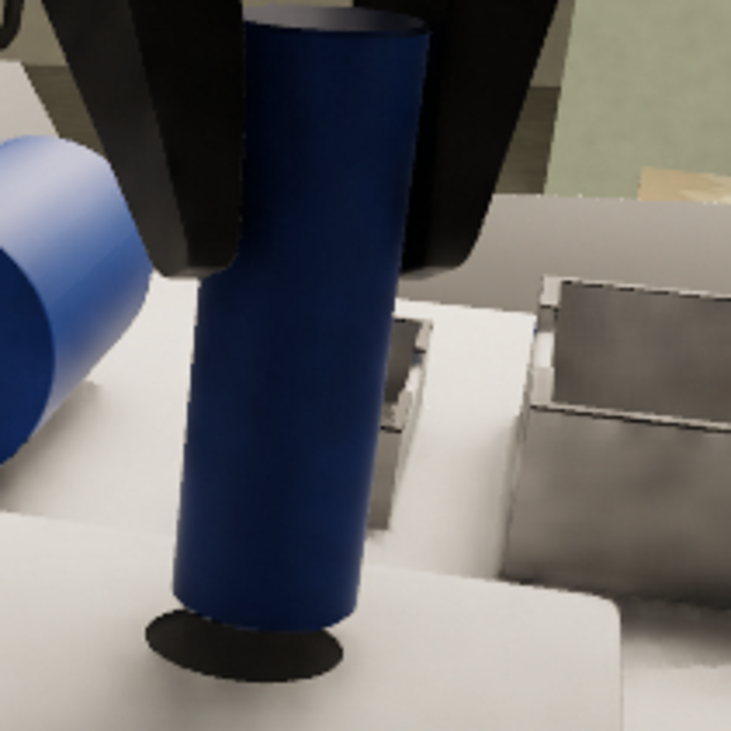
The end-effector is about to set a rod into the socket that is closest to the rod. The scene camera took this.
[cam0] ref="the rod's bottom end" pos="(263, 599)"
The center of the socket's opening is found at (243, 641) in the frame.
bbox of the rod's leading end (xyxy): [170, 565, 356, 635]
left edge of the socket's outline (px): (145, 629)
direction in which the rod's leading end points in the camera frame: [-0.03, 0.92, 0.40]
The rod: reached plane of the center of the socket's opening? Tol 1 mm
no
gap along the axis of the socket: 2.7 mm
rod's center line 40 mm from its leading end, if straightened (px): (319, 135)
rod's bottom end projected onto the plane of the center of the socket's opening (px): (259, 628)
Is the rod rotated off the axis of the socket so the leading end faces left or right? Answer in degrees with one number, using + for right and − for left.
1
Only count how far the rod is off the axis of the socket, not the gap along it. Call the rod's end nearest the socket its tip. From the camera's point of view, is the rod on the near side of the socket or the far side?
The far side.
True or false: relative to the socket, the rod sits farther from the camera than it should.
True
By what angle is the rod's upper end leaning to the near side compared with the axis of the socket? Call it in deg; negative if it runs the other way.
0
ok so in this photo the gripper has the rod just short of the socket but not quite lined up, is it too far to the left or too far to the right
too far to the right
